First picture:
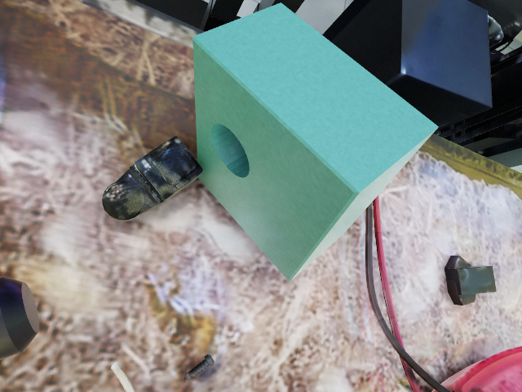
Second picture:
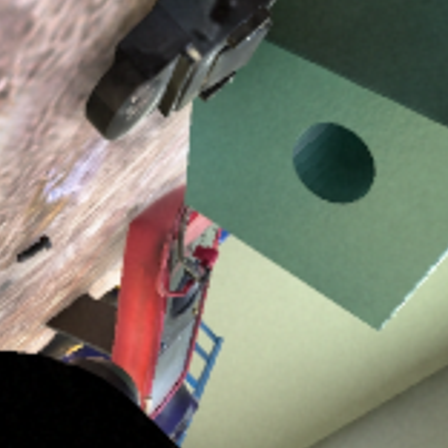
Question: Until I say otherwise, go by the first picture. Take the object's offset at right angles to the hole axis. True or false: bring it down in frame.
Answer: False

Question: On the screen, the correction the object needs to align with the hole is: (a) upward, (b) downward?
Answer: (a) upward

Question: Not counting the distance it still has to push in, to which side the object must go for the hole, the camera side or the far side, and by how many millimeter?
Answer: To the far side, 2 mm.

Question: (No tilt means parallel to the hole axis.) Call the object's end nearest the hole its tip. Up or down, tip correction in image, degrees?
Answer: Up 16°

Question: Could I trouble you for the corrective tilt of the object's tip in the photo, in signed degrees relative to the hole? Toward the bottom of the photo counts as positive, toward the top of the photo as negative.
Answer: -16°
